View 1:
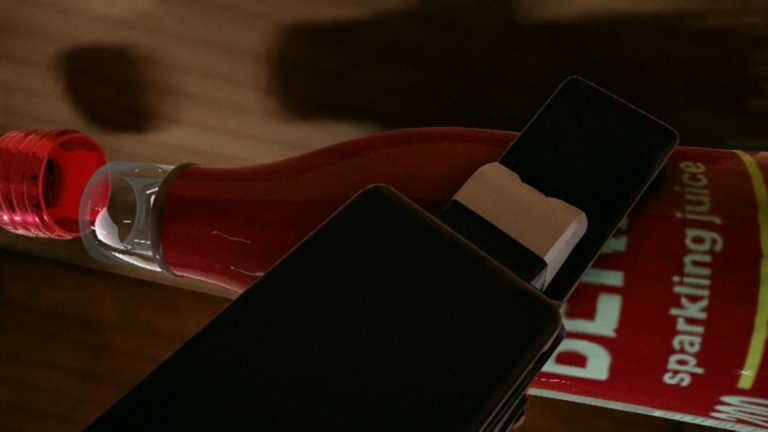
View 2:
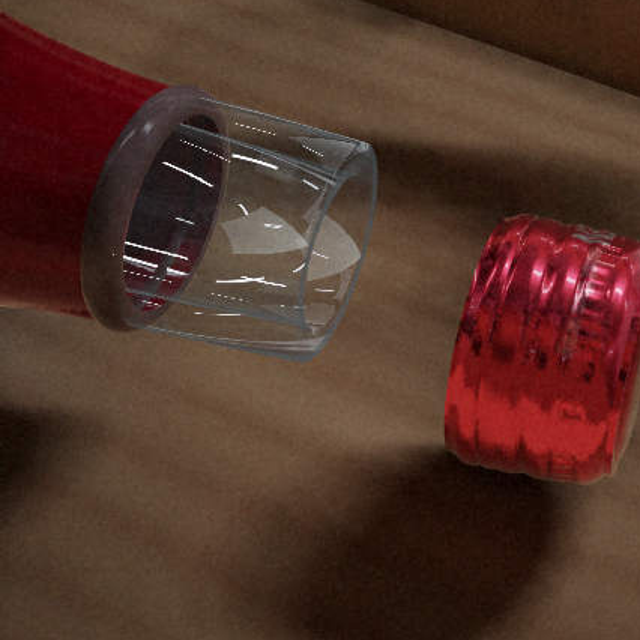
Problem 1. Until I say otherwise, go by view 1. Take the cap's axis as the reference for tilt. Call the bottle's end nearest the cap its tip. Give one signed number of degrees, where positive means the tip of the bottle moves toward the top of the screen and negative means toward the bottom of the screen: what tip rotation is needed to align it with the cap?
-2

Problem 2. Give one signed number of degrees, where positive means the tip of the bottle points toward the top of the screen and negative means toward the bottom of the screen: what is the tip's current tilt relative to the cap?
2

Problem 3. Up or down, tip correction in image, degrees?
Down 2°

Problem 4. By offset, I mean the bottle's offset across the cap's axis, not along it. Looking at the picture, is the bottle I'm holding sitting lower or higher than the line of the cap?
lower

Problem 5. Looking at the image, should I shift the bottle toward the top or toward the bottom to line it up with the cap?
Shift it toward the top of the image.

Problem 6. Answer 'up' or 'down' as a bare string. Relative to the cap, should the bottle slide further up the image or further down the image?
up

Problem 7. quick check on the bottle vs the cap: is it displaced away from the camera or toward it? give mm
toward the camera, 7 mm
